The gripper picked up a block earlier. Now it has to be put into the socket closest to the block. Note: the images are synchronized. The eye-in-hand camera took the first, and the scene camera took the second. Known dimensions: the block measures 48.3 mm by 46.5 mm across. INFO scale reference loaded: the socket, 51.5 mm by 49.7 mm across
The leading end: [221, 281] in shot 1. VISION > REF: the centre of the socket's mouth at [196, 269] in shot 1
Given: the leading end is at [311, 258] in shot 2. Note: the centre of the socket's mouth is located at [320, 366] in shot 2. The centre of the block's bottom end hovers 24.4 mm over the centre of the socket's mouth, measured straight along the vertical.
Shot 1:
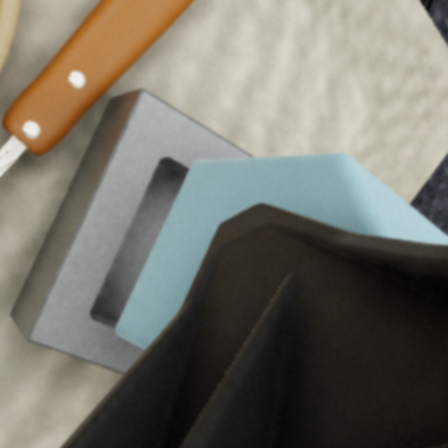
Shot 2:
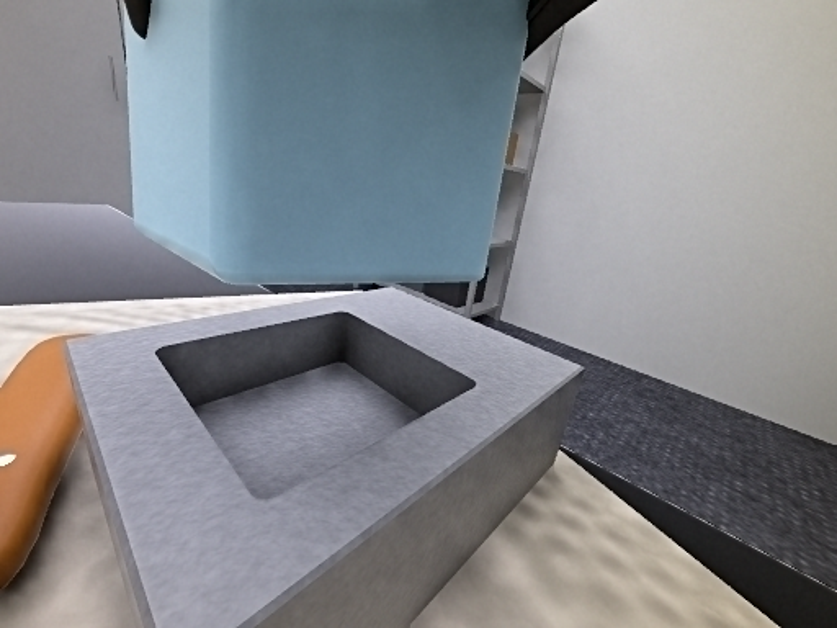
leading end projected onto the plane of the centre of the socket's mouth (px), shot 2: [308, 372]

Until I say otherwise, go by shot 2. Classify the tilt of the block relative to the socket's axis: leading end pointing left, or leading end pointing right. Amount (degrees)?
left, 2°

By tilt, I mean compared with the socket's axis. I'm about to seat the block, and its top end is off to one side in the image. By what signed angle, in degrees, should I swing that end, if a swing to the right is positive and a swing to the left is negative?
-2°
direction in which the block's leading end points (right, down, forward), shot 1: [-0.56, -0.14, 0.82]

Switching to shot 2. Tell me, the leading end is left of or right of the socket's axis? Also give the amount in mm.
left, 2 mm

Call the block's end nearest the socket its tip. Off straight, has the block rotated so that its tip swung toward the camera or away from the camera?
Toward the camera

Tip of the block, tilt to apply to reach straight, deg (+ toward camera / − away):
-7°

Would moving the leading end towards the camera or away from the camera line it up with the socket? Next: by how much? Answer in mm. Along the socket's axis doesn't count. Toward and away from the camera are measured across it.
away, 2 mm
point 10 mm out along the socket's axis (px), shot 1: [210, 274]
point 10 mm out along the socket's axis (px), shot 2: [321, 324]
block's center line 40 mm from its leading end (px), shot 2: [327, 11]
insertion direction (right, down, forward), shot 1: [-0.45, -0.17, 0.87]
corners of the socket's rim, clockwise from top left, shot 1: [162, 153], [292, 226], [227, 372], [87, 317]

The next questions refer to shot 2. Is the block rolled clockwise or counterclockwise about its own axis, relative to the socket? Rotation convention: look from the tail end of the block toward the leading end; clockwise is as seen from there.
clockwise
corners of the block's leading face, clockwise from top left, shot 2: [133, 233], [343, 248], [487, 283], [219, 288]
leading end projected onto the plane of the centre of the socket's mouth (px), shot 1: [186, 267]
